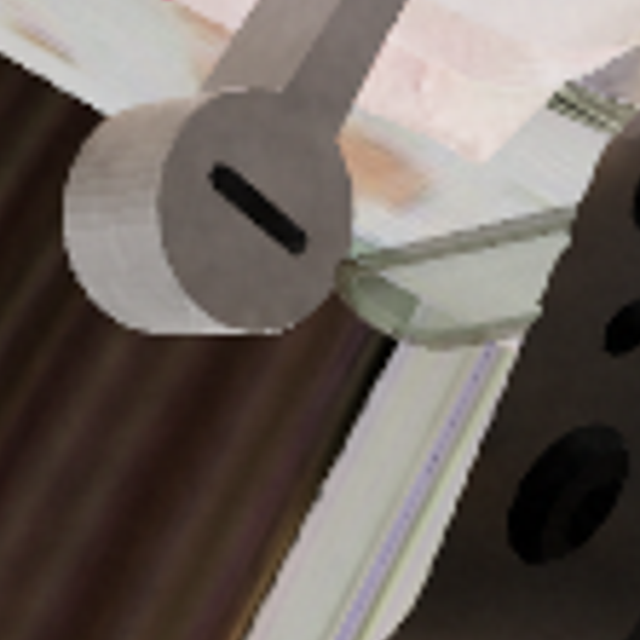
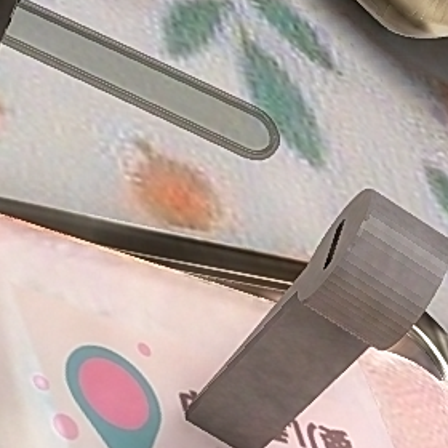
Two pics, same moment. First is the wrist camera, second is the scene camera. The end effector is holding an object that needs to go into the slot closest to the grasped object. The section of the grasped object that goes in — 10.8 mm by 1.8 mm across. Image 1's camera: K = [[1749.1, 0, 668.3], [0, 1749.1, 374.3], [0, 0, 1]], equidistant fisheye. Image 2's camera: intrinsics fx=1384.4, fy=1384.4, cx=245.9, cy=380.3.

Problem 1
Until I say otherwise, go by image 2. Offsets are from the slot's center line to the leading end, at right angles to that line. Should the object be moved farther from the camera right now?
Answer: Yes
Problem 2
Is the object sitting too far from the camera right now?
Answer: No
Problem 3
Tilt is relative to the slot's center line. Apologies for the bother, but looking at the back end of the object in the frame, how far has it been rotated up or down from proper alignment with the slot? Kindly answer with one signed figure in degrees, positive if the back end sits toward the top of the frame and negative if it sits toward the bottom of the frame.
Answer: -8°
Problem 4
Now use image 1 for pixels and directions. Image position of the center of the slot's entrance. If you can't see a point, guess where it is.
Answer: (260, 210)
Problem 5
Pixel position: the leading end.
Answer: (361, 312)
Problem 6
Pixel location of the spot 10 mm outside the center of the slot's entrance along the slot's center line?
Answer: (334, 205)
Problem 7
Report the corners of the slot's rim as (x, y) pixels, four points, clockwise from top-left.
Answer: (219, 157), (312, 237), (299, 261), (205, 181)
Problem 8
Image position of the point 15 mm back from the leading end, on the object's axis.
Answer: (491, 282)
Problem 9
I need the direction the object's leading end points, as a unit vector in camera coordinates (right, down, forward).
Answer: [-0.72, 0.11, 0.69]
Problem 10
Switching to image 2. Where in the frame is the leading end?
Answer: (278, 144)
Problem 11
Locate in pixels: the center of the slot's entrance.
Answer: (334, 244)
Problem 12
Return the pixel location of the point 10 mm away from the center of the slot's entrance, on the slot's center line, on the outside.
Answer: (279, 209)
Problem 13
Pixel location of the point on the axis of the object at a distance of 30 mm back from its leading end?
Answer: (91, 60)
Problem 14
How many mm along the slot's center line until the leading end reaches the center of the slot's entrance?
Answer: 16 mm
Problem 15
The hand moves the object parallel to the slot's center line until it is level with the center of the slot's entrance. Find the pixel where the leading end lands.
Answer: (365, 201)
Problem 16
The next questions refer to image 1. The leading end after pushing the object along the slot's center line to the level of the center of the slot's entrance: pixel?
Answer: (239, 311)
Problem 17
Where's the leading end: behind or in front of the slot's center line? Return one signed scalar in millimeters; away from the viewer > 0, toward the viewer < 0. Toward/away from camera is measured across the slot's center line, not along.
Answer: -2
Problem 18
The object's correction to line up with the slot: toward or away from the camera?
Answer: Away
